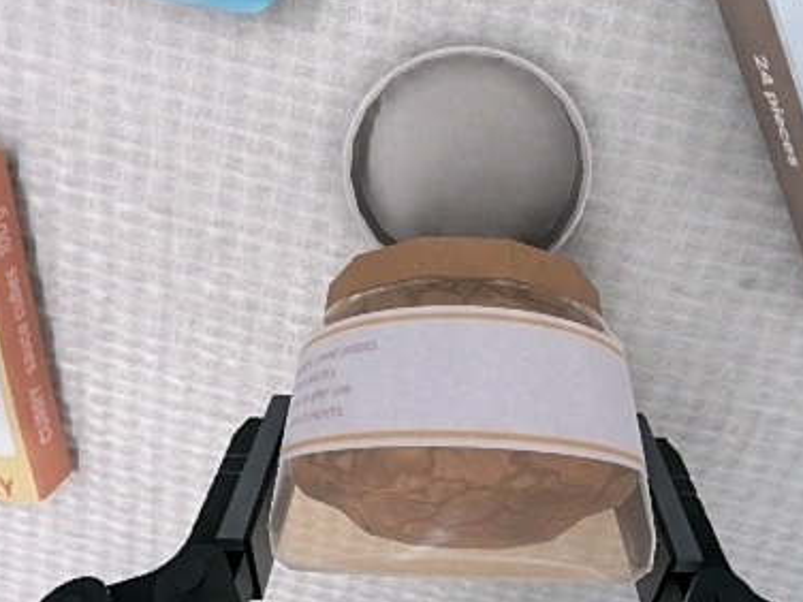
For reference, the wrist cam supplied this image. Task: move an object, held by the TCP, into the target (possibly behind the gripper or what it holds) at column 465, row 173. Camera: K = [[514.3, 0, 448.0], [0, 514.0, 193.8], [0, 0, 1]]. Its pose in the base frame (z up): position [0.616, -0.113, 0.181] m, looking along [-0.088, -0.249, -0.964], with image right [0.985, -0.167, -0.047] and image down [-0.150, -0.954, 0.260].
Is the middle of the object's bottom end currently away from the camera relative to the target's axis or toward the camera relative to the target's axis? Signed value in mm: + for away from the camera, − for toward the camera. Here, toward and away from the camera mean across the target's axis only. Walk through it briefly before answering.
Leading end at [462, 303], target at [465, 173]
Gap along the axis ≈ 31.7 mm
Pushed straight in, it lands at [464, 261]
Its miss has a component of 87.6 px away from the camera
Scale that way ≈ 2.8 px/mm
Offset = 87.6 / 2.8 = 31.3 mm
Answer: 31.3

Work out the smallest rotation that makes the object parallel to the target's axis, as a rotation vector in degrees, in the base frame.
[-38, 6, 0]

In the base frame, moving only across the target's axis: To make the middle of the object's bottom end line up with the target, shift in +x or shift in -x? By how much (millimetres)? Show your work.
Move right ≈ -1.1 mm, along [0.98, -0.21, 0.00]
Move away from the camera ≈ -31.3 mm, along [-0.21, -0.98, 0.00]
x: -1.1 × 0.98 + -31.3 × -0.21 = 5.5 mm
Answer: +x, 5.5 mm

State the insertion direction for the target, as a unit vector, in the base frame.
[0.00, 0.00, -1.00]

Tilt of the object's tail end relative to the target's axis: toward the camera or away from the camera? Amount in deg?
away, 39 degrees

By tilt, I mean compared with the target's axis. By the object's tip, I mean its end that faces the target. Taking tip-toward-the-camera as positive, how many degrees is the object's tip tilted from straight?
39 degrees

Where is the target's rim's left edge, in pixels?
[350, 167]

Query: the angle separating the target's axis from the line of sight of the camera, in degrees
13 degrees

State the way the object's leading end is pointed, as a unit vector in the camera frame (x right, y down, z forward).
[0.03, -0.81, 0.59]

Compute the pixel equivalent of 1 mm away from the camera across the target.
2.9

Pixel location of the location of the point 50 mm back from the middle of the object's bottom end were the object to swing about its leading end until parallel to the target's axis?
[457, 422]

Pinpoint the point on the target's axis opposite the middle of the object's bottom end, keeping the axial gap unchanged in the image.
[463, 199]
